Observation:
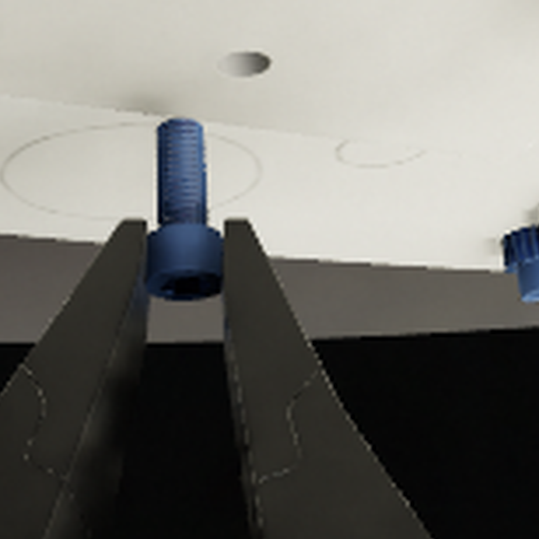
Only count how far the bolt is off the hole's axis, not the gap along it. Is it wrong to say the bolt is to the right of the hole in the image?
Yes
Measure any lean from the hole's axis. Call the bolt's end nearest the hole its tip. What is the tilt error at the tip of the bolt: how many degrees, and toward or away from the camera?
7° away from the camera
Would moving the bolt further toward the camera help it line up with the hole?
Yes
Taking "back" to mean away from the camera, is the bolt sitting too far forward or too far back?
too far back
